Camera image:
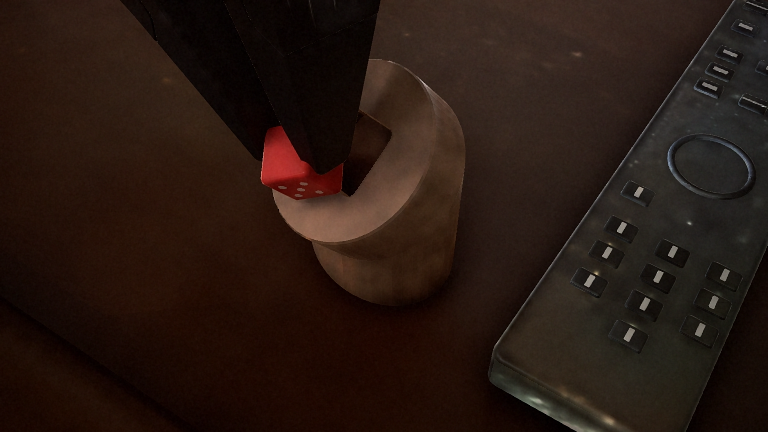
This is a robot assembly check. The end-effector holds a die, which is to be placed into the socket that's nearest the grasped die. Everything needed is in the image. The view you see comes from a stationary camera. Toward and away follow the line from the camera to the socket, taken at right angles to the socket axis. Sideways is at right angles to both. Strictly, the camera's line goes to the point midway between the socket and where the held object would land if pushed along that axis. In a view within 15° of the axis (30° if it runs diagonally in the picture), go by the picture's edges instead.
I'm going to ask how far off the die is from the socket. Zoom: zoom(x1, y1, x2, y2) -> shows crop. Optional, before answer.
zoom(160, 30, 430, 300)
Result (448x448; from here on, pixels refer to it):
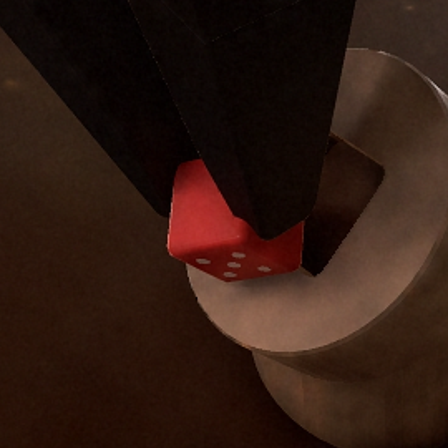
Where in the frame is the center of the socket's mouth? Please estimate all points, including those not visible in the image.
(310, 196)
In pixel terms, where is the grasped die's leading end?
(267, 234)
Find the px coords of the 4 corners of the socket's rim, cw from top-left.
(306, 114), (391, 169), (314, 283), (235, 222)
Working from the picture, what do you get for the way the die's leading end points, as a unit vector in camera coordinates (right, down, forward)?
[0.52, 0.28, 0.81]
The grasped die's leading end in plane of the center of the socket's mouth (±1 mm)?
yes
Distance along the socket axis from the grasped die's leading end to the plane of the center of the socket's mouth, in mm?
1 mm
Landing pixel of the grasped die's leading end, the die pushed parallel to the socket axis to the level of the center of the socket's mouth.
(270, 235)
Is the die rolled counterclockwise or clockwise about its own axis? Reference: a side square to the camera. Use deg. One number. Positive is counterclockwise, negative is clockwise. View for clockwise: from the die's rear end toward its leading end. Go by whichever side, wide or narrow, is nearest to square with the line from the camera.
32
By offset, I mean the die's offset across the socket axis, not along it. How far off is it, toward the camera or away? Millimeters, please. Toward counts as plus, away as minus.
-3 mm
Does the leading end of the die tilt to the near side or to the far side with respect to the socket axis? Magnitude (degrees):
0 deg
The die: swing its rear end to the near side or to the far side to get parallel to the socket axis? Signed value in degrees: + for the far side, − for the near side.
0
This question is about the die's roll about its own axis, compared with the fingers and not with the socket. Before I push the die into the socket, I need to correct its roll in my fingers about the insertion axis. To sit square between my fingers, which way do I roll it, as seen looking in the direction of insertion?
Clockwise
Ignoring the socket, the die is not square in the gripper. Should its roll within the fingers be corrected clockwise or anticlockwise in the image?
Clockwise
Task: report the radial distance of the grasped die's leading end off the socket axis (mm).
8 mm
